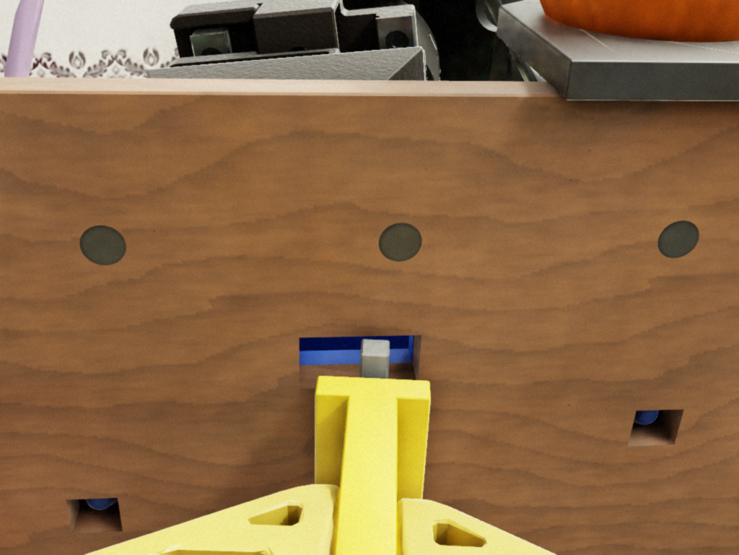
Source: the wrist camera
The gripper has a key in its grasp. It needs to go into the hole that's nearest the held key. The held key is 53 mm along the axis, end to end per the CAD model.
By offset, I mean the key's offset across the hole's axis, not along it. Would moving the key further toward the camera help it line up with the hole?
Yes
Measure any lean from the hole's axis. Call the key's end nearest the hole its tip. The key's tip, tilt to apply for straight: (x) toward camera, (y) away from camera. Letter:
x
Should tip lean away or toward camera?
toward
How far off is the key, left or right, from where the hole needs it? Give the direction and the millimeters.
1.5 mm right
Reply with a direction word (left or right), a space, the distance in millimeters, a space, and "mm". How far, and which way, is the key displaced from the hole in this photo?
right 1.5 mm
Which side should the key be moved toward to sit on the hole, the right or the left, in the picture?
left
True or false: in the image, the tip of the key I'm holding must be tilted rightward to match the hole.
False
